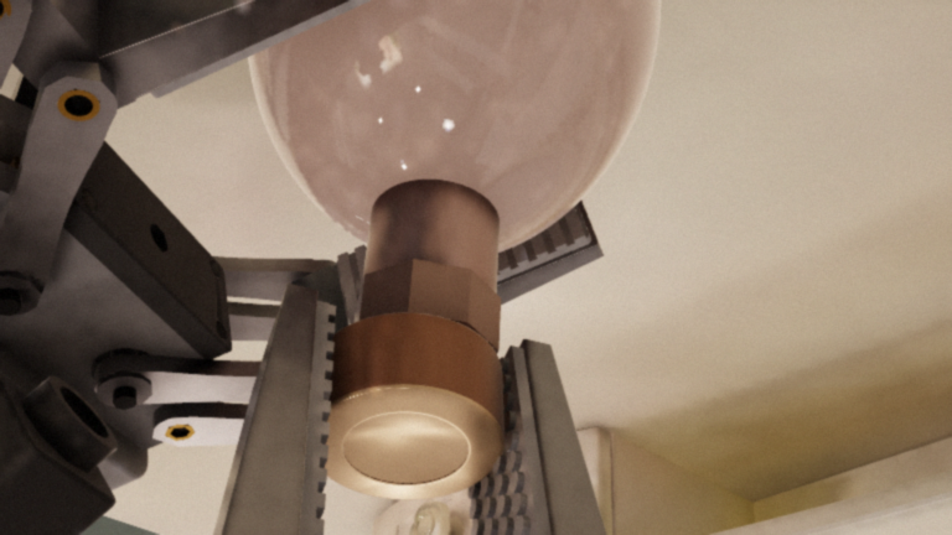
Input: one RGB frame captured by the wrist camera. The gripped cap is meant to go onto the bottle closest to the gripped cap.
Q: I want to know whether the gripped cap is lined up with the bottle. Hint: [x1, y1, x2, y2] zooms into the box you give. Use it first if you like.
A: [260, 180, 590, 510]
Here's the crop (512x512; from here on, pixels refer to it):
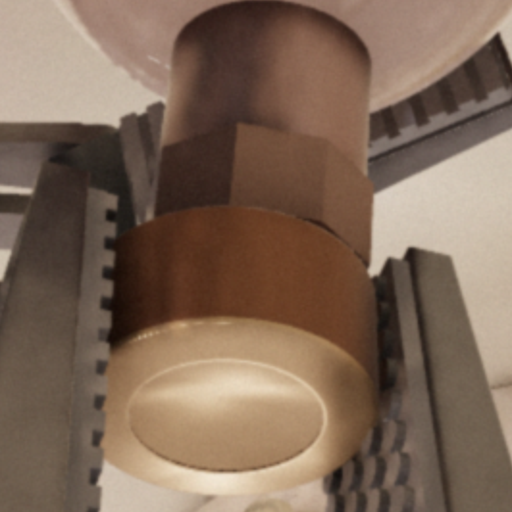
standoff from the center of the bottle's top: 3 mm
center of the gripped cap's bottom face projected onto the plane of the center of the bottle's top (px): (233, 268)
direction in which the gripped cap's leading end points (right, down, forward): [-0.01, -0.72, 0.69]
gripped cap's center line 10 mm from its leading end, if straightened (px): (221, 386)
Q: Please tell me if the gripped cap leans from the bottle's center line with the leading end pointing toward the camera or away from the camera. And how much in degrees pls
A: away, 8°
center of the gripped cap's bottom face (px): (230, 297)
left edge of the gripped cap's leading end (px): (83, 290)
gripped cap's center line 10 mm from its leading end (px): (227, 379)
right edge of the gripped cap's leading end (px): (374, 305)
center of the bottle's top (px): (252, 269)
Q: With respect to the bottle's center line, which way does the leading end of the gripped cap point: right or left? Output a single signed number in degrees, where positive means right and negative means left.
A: -3
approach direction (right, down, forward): [0.05, -0.81, 0.58]
